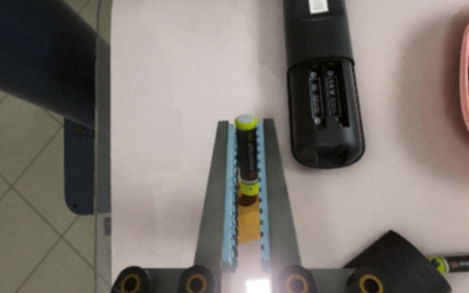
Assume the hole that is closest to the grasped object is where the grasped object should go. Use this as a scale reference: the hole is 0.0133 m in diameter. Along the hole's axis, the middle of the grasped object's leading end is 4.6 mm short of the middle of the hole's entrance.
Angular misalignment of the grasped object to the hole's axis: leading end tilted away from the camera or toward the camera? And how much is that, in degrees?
toward, 10°
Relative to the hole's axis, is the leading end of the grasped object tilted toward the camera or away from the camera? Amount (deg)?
toward, 10°
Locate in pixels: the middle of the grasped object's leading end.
(250, 191)
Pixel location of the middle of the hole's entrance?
(245, 196)
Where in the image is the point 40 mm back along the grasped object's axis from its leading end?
(246, 126)
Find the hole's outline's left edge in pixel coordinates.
(233, 197)
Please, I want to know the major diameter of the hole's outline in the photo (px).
24 px
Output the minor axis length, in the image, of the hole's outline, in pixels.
19 px
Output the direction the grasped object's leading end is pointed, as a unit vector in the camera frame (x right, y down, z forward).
[0.09, 0.83, 0.56]
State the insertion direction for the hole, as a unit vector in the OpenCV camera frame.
[0.09, 0.72, 0.69]
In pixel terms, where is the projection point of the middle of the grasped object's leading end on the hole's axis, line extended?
(245, 191)
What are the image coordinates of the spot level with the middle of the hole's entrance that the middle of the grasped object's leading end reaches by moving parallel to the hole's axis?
(251, 196)
